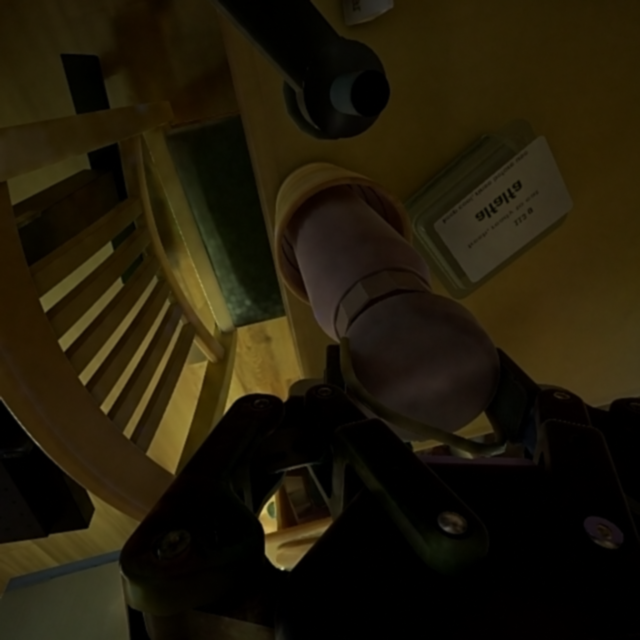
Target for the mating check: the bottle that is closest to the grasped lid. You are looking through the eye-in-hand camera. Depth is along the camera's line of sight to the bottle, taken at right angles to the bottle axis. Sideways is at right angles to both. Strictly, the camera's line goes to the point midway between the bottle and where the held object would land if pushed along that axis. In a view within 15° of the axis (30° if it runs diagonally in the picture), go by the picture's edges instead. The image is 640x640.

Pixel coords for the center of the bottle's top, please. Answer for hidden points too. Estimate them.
[396, 334]
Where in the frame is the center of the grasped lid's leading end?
[411, 357]
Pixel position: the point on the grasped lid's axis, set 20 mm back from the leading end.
[421, 387]
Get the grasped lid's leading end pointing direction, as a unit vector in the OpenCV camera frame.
[0.03, -0.46, 0.89]
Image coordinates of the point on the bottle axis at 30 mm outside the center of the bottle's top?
[420, 373]
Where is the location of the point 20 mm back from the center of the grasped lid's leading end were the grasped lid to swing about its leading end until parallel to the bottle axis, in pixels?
[431, 389]
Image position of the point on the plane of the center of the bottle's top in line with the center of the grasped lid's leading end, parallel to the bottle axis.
[389, 323]
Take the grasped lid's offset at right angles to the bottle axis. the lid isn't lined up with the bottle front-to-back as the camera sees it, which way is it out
forward, toward the camera
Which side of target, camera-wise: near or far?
Near.
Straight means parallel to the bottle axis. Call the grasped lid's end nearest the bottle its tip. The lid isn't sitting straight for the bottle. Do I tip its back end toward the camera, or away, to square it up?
Away
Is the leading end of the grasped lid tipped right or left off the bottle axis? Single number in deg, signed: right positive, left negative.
8
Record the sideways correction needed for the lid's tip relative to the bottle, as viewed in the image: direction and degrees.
Left, 8°
